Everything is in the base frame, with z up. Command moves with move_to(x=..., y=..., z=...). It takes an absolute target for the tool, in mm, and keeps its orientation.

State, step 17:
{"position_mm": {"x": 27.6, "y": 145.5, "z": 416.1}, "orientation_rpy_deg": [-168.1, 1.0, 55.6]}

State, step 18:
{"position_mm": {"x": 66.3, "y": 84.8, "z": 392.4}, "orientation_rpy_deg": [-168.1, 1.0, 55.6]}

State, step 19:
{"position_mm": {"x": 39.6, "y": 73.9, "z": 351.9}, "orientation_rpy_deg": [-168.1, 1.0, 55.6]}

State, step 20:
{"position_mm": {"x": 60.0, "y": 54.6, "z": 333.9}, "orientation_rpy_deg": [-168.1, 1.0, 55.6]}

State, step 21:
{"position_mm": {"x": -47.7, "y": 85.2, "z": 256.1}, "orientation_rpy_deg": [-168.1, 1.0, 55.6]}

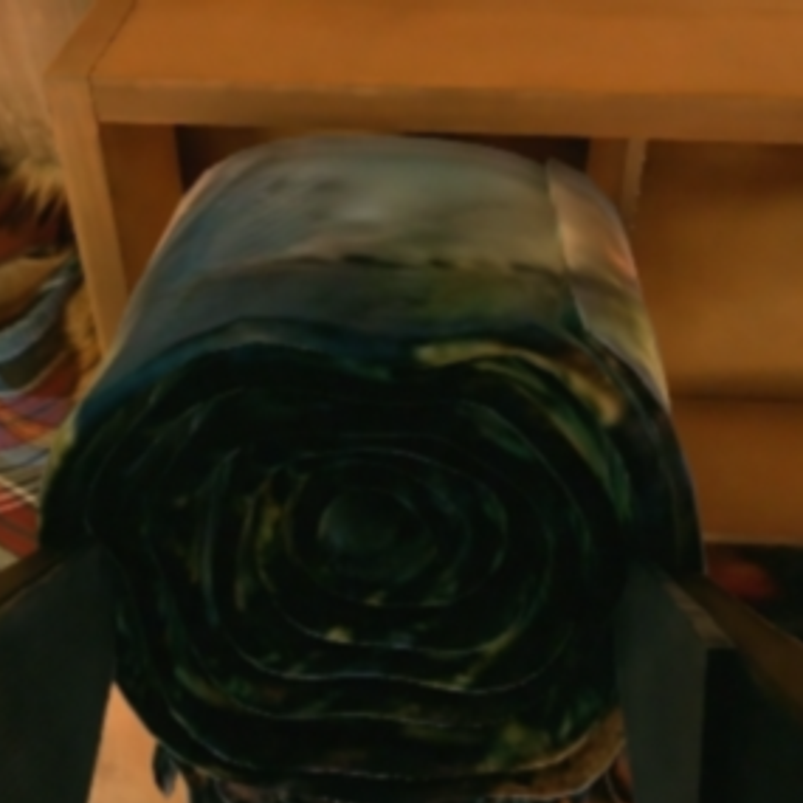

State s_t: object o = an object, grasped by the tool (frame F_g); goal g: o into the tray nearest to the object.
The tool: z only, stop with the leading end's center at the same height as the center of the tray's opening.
move_to(x=-47.7, y=85.2, z=251.7)
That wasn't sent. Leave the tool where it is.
move_to(x=-47.7, y=85.2, z=256.1)
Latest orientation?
[-168.1, 1.0, 55.6]
